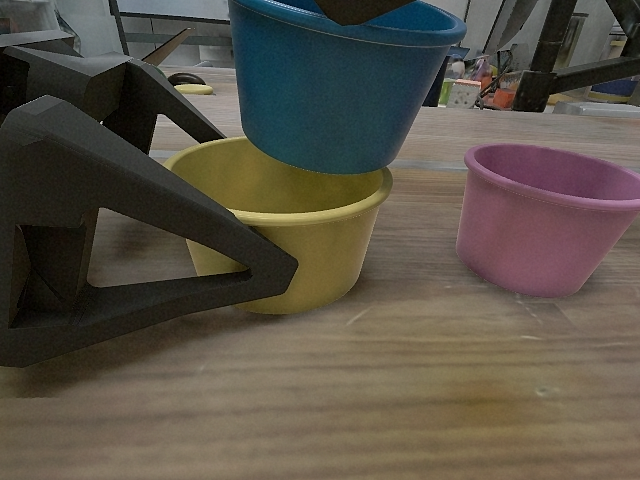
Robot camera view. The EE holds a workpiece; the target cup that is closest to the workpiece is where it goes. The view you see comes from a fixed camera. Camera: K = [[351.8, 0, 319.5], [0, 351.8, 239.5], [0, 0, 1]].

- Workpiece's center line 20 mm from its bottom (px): (330, 83)
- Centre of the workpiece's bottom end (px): (321, 131)
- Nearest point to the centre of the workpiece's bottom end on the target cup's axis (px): (279, 139)
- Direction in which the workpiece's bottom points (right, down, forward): [-0.16, 0.72, 0.67]
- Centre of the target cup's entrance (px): (279, 165)
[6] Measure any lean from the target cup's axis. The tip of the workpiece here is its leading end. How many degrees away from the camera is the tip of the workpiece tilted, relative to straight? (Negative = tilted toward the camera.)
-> 12°
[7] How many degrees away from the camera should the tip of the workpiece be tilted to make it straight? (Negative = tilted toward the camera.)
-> -12°
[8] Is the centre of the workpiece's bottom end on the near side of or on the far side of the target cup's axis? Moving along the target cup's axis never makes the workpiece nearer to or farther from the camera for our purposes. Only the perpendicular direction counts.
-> Far side
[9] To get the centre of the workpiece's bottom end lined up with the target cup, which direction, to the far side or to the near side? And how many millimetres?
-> 14.0 mm to the near side
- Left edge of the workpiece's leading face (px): (241, 120)
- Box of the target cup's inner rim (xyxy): [169, 137, 383, 213]
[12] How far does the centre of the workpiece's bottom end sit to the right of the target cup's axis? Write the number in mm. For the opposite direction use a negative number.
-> +16.8
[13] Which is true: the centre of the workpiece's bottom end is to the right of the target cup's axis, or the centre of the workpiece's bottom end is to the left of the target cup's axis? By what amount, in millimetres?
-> 16.8 mm right
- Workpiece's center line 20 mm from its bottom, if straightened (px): (324, 80)
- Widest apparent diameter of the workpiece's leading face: 159 px
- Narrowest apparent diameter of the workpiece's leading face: 72 px
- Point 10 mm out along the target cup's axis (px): (279, 140)
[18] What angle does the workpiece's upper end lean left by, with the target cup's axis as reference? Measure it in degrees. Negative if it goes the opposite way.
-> -6
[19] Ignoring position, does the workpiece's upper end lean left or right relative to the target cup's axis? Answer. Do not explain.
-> Right
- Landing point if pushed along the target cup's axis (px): (320, 156)
